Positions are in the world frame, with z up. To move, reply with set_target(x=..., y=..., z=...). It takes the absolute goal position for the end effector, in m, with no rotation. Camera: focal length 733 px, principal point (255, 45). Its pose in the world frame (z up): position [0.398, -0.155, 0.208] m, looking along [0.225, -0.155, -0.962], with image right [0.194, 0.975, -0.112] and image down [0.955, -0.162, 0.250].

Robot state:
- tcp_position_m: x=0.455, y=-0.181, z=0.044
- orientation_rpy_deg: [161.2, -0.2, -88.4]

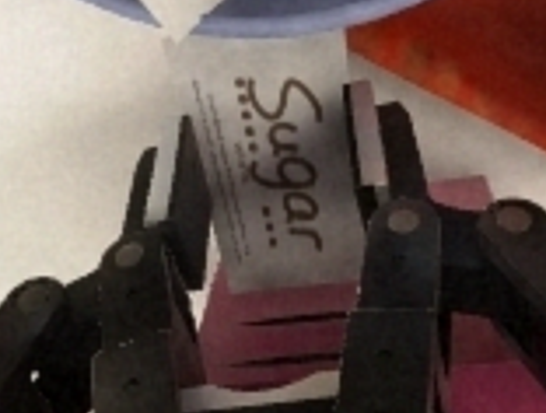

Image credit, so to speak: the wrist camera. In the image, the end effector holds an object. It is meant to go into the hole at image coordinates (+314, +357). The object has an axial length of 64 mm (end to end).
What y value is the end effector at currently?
-0.181
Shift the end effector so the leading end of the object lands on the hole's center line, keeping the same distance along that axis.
set_target(x=0.455, y=-0.177, z=0.066)
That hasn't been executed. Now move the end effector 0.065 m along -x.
set_target(x=0.390, y=-0.181, z=0.044)
